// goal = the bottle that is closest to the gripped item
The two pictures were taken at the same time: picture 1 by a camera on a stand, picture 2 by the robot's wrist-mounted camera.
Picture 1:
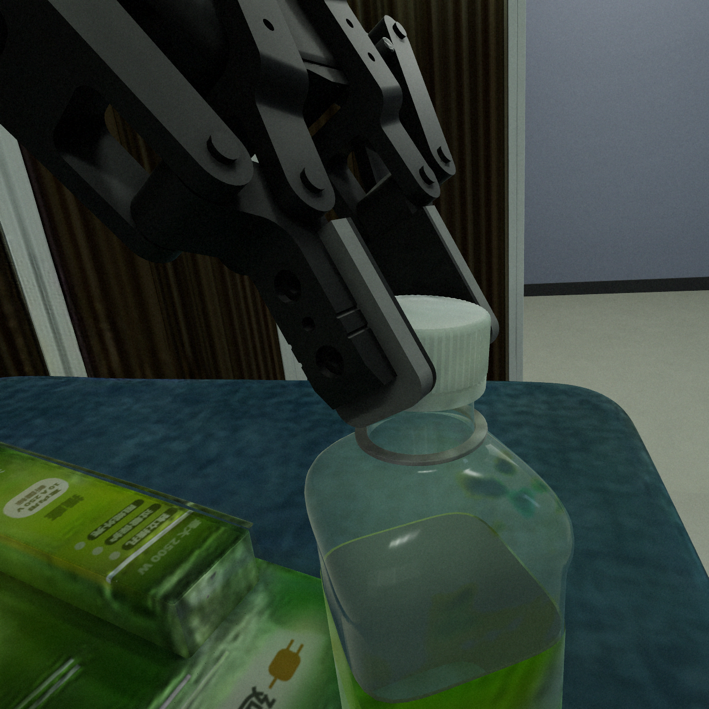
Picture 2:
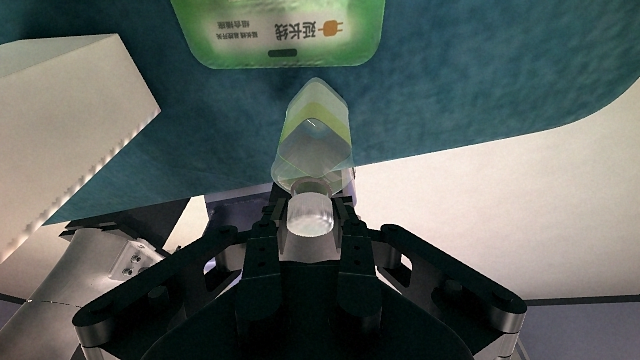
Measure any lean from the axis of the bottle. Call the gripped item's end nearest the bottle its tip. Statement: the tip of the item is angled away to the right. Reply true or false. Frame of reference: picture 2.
false
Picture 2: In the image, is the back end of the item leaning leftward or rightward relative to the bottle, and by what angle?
Rightward, 3°
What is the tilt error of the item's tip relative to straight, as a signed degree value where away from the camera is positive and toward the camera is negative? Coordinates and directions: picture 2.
-4°
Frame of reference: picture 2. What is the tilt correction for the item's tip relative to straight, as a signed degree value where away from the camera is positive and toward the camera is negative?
+4°
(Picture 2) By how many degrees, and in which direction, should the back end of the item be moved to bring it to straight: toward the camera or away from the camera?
4°, toward the camera
